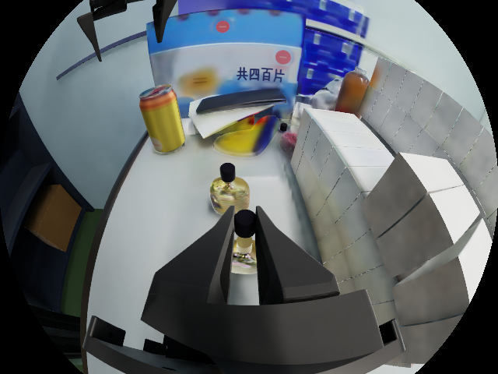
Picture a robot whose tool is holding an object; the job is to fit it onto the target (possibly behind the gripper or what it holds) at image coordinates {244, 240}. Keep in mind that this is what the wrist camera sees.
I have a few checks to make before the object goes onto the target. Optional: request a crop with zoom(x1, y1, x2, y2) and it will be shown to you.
zoom(180, 180, 280, 280)
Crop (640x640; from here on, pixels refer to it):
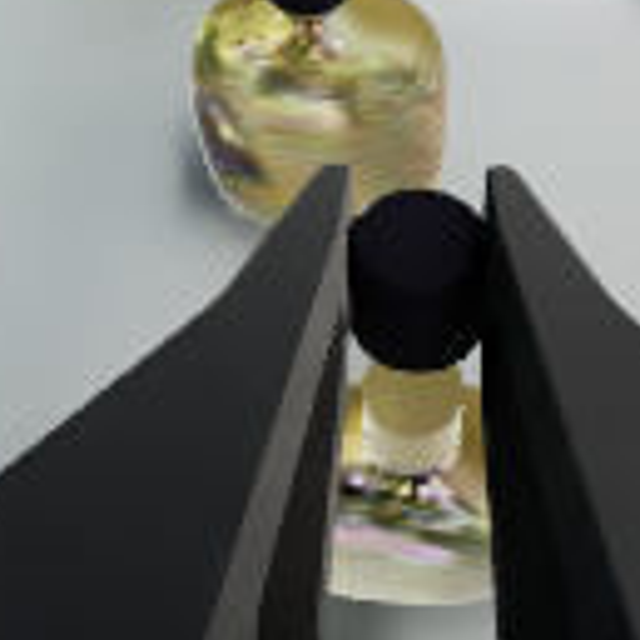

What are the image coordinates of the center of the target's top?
(413, 389)

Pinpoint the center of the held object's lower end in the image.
(417, 318)

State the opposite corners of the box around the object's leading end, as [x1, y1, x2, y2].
[348, 264, 486, 376]

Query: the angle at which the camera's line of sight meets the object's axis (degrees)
36

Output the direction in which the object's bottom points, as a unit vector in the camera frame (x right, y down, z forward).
[-0.03, 0.77, 0.64]

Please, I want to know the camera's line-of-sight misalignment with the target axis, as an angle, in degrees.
22

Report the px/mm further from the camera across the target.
8.3

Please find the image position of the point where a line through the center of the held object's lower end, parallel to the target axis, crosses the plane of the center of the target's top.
(416, 338)

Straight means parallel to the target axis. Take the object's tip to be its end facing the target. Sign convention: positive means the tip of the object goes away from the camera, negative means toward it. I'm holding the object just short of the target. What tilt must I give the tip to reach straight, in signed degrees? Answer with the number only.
11

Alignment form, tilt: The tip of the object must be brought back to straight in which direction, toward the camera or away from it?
The tip must be brought back 11° away from the camera.

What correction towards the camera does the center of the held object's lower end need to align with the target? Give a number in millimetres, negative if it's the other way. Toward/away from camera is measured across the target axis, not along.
6.2
